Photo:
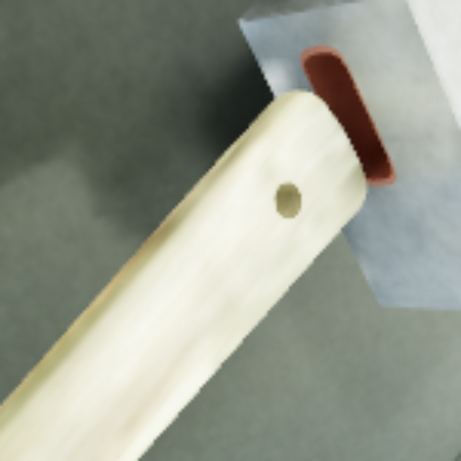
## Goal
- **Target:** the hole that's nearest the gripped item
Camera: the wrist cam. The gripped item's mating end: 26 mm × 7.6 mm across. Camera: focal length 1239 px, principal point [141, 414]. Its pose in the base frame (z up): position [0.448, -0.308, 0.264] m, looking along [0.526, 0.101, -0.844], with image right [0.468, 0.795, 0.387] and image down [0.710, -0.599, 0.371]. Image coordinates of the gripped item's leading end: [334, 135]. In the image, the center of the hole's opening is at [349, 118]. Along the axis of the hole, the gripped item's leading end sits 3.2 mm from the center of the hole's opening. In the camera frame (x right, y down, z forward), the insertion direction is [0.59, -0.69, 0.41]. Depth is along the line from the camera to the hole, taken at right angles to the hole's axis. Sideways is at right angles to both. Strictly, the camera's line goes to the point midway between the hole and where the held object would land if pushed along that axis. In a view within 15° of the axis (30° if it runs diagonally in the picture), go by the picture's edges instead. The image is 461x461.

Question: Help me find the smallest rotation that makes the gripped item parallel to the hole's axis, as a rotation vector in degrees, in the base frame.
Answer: [0, 0, 0]
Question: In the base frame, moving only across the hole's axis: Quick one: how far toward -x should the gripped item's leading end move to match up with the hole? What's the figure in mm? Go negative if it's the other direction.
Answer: 1
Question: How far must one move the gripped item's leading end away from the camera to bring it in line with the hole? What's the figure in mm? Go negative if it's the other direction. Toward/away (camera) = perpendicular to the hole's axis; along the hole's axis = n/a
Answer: -2
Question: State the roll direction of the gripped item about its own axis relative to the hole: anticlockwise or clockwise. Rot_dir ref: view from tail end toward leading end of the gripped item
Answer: anticlockwise
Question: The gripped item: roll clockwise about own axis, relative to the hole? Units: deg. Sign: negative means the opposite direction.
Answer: -6
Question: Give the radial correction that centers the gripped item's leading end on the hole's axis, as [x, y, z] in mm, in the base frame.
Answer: [-1.3, 0.7, 1.7]
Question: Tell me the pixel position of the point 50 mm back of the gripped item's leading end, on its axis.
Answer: [177, 316]
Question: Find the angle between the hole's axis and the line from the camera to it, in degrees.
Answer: 49 degrees
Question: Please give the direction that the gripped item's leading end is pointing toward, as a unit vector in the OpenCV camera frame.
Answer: [0.59, -0.70, 0.42]
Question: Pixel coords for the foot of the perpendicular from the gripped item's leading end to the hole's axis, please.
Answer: [339, 129]
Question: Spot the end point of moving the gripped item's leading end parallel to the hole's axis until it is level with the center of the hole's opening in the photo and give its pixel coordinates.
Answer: [343, 125]
